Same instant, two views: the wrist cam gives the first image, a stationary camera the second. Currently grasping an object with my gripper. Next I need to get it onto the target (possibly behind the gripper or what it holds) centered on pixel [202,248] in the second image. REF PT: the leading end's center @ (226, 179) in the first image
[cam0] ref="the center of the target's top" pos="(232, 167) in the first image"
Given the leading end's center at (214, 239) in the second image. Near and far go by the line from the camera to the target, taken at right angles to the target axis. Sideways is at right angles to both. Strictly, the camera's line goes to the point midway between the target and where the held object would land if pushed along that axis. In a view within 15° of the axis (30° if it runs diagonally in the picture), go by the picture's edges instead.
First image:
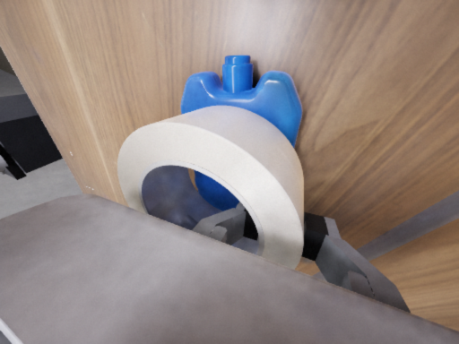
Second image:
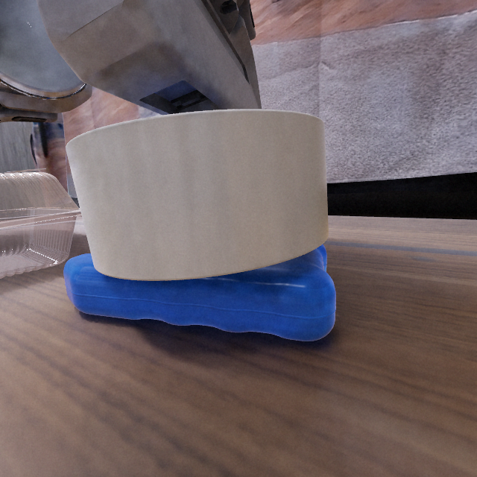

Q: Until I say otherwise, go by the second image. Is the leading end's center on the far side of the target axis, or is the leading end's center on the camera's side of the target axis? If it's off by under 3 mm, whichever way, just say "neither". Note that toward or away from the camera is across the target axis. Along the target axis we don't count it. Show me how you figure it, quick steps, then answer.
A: The second image: leading end at (214, 239), target at (202, 248)
The first image: leading end at (226, 179), target at (232, 167)
Let g be the gap along the axis, d the offset away from the second image's camera, and s the offset to the right in the second image
s ≈ 7.3 mm
In the second image it looks 4.0 mm out along the axis: 0.97 g + 0.22 d - 0.01 s = 4.0
In the first image it looks 10.8 mm out along the axis: 0.62 g - 0.6 d + 0.5 s = 10.8
Solving: g = 5.6 mm, d = -6.1 mm
Answer: camera's side

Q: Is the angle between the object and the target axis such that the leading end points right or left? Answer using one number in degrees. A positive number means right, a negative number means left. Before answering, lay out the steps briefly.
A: Leading end at (214, 239)
30 mm back along its center line: (207, 183)
If it were straight, that would be at (212, 182)
The difference has a component of 4.5 px left
At about 1.94 px/mm, that's 4.5 / 1.94 = 2.3 mm
Its back end leans asin(2.3 / 30) = 4° that way, so its leading end points right
Answer: +4

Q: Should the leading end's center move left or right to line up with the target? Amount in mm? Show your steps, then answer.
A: Leading end at (214, 239), target at (202, 248)
Gap along the axis ≈ 5.6 mm
Pushed straight on, it lands at (215, 249)
Its miss has a component of 13.2 px right
Scale that way ≈ 1.81 px/mm
Offset = 13.2 / 1.81 = 7.3 mm
Answer: left, 7.3 mm
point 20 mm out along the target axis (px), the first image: (223, 182)
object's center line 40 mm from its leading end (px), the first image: (202, 212)
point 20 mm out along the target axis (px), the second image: (199, 212)
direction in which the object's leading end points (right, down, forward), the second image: [0.11, 0.97, 0.21]
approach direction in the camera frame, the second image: [0.03, 0.98, 0.19]
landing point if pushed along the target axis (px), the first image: (229, 176)

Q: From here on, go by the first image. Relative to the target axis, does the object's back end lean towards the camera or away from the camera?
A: towards
